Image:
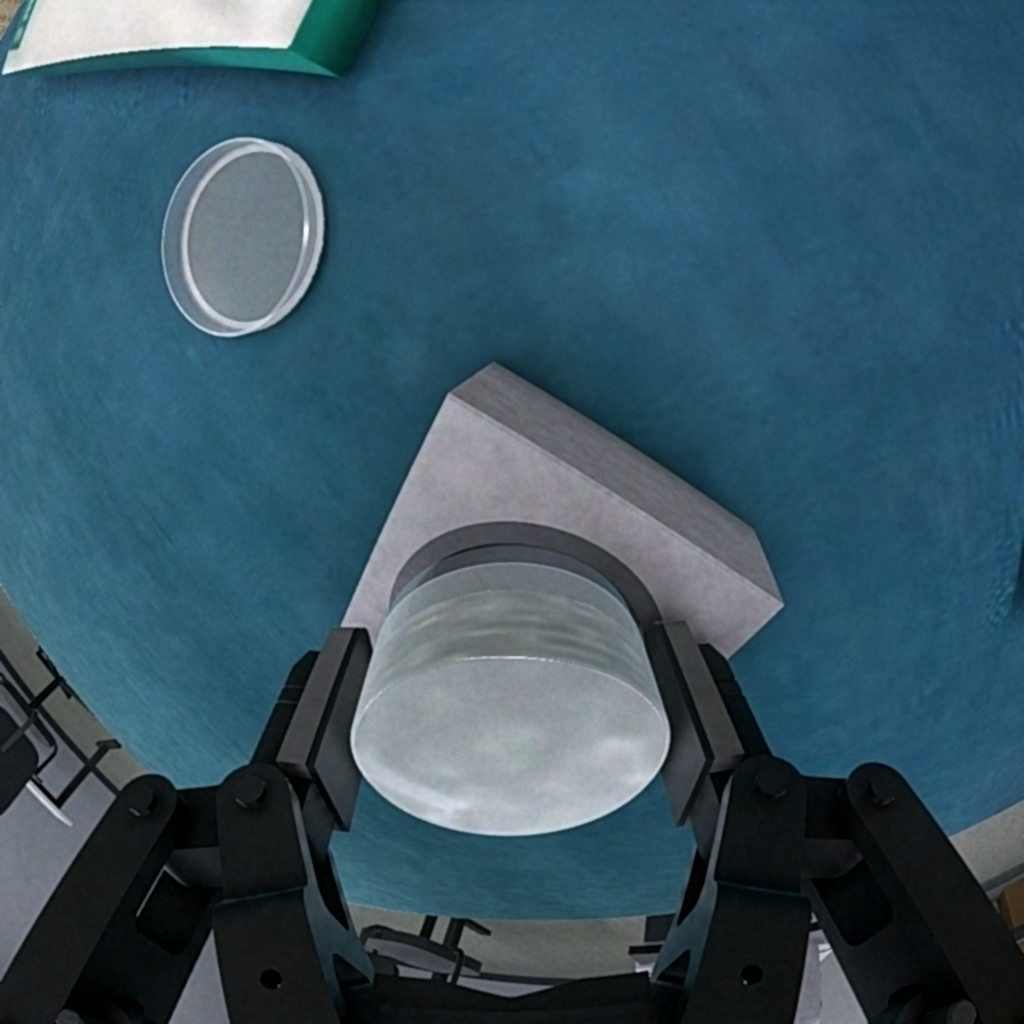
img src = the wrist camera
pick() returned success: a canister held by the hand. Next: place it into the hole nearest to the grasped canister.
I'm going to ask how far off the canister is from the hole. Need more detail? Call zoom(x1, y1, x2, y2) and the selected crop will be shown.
zoom(250, 370, 720, 840)
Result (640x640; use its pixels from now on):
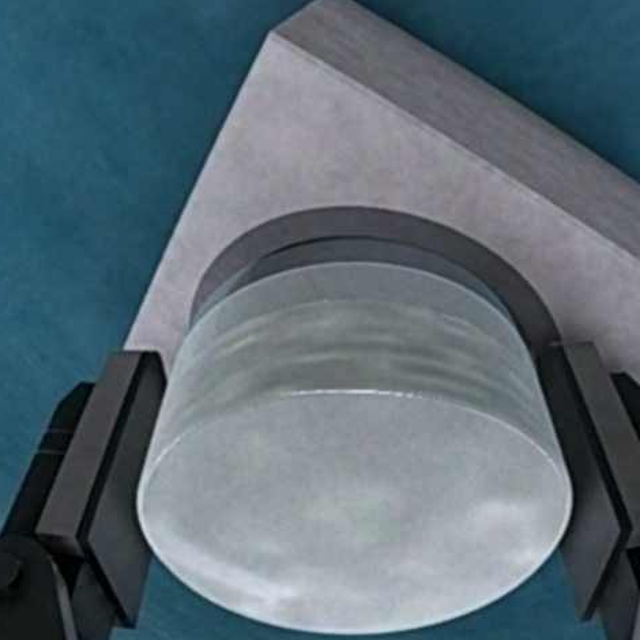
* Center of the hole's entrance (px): [369, 378]
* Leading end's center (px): [352, 386]
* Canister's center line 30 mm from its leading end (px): [355, 539]
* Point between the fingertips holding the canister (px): [353, 404]
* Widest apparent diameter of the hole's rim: 327 px
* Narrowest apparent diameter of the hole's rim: 241 px
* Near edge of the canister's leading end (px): [393, 242]
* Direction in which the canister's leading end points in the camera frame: [-0.01, -0.45, 0.89]
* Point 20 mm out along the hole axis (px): [344, 462]
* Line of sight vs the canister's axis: 43°
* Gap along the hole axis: 7.6 mm
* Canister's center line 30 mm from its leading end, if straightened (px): [303, 534]
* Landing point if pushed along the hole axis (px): [362, 357]

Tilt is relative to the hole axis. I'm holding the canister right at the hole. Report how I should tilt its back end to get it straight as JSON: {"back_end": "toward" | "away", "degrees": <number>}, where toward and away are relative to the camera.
{"back_end": "away", "degrees": 3}

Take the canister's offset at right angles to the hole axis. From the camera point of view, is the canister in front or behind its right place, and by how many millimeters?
In front, 4.3 mm

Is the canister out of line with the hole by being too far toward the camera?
Yes

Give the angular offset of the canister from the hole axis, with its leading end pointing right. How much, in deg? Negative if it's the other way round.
-13

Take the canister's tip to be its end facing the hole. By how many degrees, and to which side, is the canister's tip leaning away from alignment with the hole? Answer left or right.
13 degrees, left

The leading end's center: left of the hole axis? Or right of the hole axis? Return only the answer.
Left

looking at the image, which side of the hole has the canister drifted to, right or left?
left
